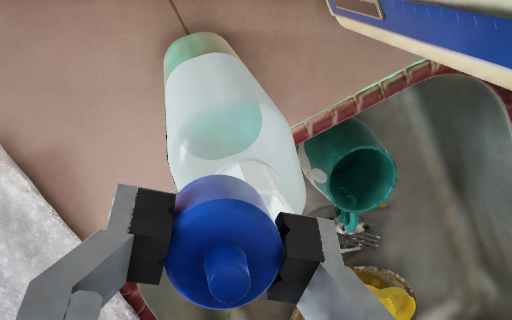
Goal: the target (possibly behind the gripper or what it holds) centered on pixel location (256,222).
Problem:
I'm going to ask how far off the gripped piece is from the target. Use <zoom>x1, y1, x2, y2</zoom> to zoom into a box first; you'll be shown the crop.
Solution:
<zoom>100, 30, 390, 320</zoom>
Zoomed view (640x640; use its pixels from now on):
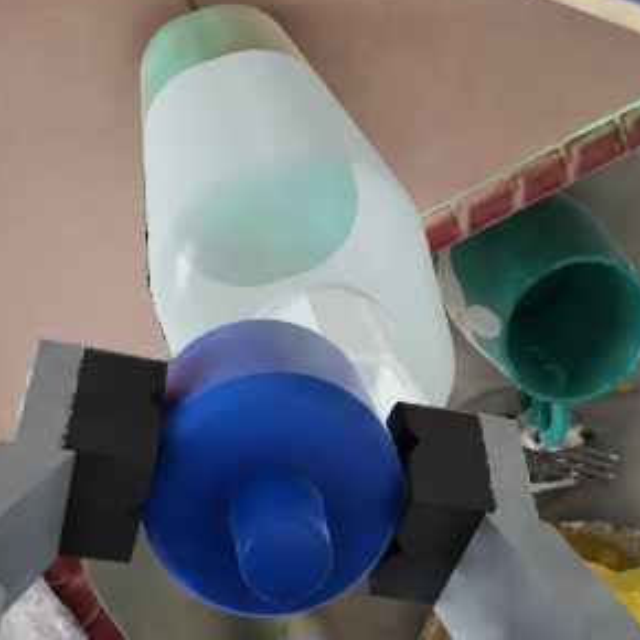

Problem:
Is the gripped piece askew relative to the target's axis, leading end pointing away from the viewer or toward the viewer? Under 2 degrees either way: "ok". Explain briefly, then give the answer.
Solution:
If it were straight, the gripped piece would be seen about 30° from end-on
It's seen about 21° from end-on
Its rear end leans 30 - 21 = 9° toward the viewer, so its leading end points away from the viewer
Final answer: Away

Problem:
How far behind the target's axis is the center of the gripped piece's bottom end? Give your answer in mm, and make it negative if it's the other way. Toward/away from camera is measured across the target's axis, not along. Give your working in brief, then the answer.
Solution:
Leading end at (259, 424), target at (345, 425)
Gap along the axis ≈ 5.5 mm
Pushed straight on, it lands at (255, 404)
Its miss has a component of 45.6 px toward the viewer
Scale that way ≈ 6.42 px/mm
Offset = 45.6 / 6.42 = 7.1 mm
Final answer: -7.1

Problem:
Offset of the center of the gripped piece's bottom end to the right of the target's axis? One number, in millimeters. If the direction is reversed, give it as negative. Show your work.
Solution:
Leading end at (259, 424), target at (345, 425)
Gap along the axis ≈ 5.5 mm
Pushed straight on, it lands at (255, 404)
Its miss has a component of 81.1 px to the left
Scale that way ≈ 7.38 px/mm
Offset = 81.1 / 7.38 = 11.0 mm
Final answer: -11.0

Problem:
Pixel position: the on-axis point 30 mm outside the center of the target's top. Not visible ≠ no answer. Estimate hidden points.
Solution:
(392, 554)

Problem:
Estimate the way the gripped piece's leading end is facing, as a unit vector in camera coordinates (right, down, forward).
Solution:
[-0.14, -0.23, 0.96]

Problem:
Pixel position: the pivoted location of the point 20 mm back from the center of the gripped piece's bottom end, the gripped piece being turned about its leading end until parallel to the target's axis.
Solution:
(278, 510)
